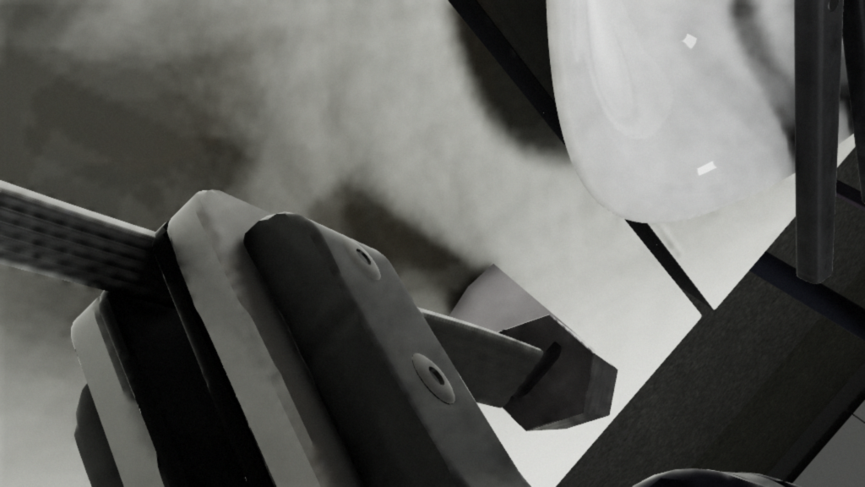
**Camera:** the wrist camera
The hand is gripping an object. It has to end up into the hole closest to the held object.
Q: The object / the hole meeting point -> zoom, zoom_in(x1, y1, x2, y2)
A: zoom_in(420, 297, 610, 487)
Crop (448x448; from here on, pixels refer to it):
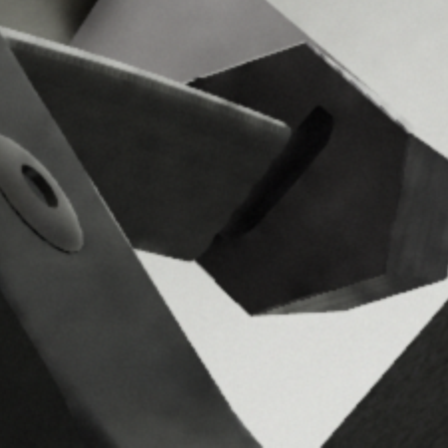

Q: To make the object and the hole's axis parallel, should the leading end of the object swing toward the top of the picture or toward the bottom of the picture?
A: up

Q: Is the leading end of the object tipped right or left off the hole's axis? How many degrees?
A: 11 degrees right

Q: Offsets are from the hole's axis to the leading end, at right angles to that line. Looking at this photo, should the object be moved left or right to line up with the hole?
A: It should be moved left.

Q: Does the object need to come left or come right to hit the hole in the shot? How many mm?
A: Left, 1 mm

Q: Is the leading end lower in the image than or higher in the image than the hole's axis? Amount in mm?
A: 3 mm lower

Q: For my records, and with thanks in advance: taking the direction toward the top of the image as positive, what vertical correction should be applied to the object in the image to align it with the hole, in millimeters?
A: +3 mm
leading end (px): (242, 195)
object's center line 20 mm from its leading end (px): (141, 163)
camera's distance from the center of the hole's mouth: 18.4 cm
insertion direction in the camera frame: [0.30, 0.21, 0.93]
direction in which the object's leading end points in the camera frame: [0.47, 0.26, 0.84]
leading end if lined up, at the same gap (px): (232, 162)
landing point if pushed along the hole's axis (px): (286, 206)
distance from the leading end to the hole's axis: 3 mm
